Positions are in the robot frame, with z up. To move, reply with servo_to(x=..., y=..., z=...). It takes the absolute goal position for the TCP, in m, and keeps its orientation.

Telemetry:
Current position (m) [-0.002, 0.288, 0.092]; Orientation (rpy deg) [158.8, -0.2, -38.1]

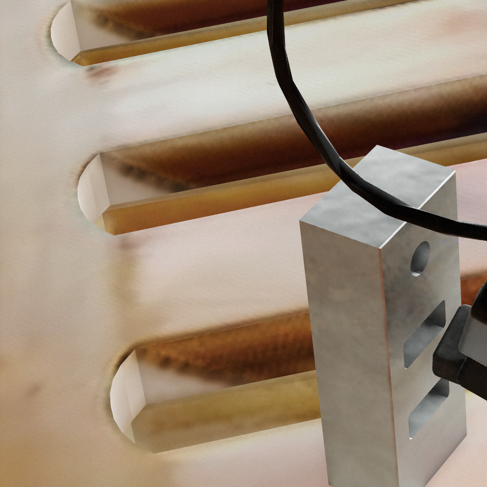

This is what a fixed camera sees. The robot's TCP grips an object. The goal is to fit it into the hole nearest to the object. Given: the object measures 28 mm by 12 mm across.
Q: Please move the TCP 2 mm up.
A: servo_to(x=-0.002, y=0.288, z=0.094)
